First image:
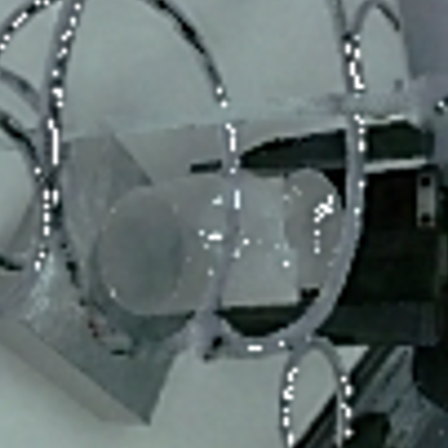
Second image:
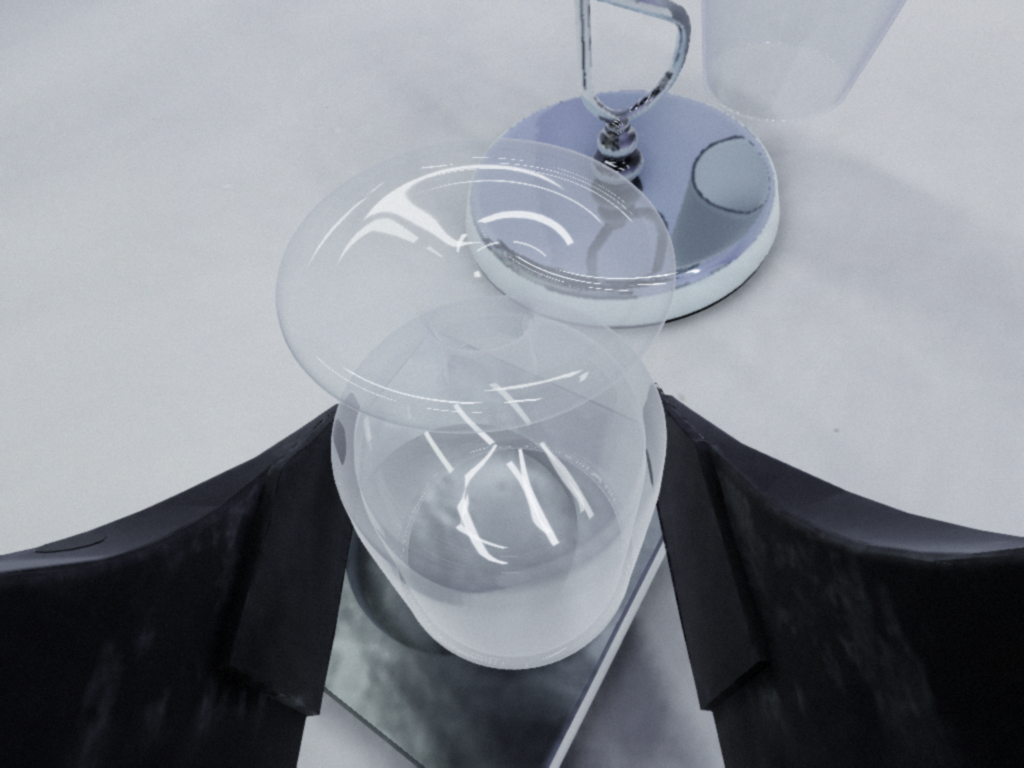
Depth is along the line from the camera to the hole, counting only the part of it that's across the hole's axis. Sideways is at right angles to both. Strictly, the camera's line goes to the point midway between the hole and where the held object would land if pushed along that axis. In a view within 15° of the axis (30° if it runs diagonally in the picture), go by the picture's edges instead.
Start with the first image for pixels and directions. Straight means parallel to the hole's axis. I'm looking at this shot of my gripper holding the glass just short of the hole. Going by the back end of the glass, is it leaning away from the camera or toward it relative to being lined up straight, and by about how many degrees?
Toward the camera, 3°
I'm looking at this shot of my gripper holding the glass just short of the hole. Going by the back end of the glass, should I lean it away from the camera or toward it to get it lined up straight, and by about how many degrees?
Away from the camera, 3°
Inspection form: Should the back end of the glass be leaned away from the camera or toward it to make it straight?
The back end should be leaned 3° away from the camera.
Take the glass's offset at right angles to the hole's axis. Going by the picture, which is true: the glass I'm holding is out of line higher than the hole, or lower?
higher
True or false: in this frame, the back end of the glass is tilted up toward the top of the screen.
True
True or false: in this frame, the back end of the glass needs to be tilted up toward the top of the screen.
False
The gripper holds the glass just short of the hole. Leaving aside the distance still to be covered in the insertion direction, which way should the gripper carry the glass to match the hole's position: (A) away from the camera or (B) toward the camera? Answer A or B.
B
